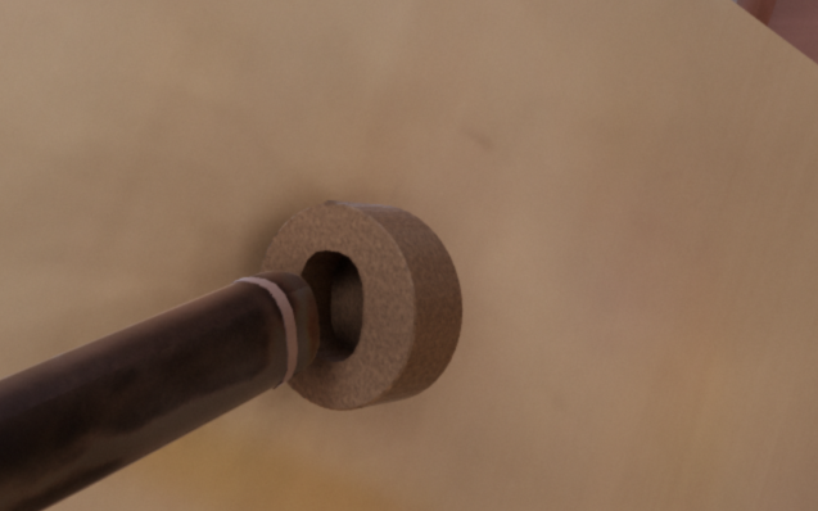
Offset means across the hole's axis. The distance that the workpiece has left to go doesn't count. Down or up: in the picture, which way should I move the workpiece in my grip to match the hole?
up
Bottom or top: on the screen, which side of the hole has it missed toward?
bottom
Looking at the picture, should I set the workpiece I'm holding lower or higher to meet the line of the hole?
higher
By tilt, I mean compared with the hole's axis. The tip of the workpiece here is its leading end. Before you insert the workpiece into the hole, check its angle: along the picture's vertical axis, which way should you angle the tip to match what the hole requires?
Down
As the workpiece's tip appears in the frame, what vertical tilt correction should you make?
Tip tilted down
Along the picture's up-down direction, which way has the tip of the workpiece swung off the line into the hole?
Upward
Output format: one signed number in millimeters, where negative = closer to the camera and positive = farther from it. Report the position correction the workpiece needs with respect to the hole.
-8.8
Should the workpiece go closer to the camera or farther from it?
Closer
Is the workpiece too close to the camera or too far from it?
Too far
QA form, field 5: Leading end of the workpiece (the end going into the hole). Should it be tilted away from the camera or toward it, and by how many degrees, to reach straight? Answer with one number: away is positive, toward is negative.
-4.1°
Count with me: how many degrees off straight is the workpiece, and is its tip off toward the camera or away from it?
4.1 degrees, away from the camera.
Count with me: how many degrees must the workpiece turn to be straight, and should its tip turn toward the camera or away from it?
4.1 degrees, toward the camera.
